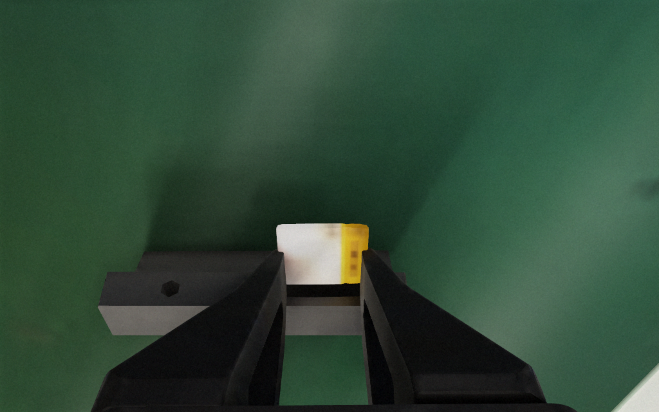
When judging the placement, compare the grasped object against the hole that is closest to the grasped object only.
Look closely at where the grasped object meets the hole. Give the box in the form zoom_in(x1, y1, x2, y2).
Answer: zoom_in(270, 170, 440, 340)
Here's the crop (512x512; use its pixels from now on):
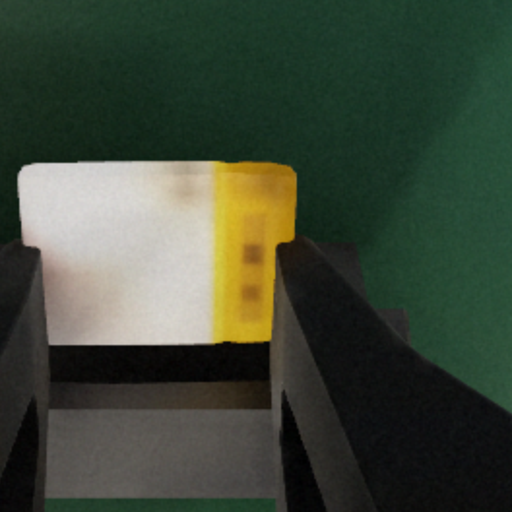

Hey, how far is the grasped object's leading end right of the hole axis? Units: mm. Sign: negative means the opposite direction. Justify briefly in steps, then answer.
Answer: Leading end at (160, 338), hole at (155, 358)
Gap along the axis ≈ 3.0 mm
Pushed straight in, it lands at (159, 355)
Its miss has a component of 4.7 px right
Scale that way ≈ 10.6 px/mm
Offset = 4.7 / 10.6 = 0.4 mm
Answer: 0.4

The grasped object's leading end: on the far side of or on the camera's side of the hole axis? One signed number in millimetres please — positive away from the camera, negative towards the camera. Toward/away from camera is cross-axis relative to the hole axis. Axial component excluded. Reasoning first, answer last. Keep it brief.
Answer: Leading end at (160, 338), hole at (155, 358)
Gap along the axis ≈ 3.0 mm
Pushed straight in, it lands at (159, 355)
Its miss has a component of 2.3 px away from the camera
Scale that way ≈ 9.05 px/mm
Offset = 2.3 / 9.05 = 0.3 mm
Answer: 0.3

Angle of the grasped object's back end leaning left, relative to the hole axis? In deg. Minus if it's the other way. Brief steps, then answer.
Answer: Leading end at (160, 338)
20 mm back along its center line: (157, 184)
If it were straight, that would be at (162, 209)
The difference has a component of 5.9 px left
At about 11.75 px/mm, that's 5.9 / 11.75 = 0.5 mm
Its back end leans asin(0.5 / 20) = 1° that way, so its leading end points right
Answer: 1

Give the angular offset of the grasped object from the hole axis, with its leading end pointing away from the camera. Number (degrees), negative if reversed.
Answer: -8

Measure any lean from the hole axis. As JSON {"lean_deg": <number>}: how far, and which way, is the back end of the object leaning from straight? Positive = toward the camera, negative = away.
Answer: {"lean_deg": -8}

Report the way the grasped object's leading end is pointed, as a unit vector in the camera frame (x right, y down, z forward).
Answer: [0.01, 0.75, 0.67]
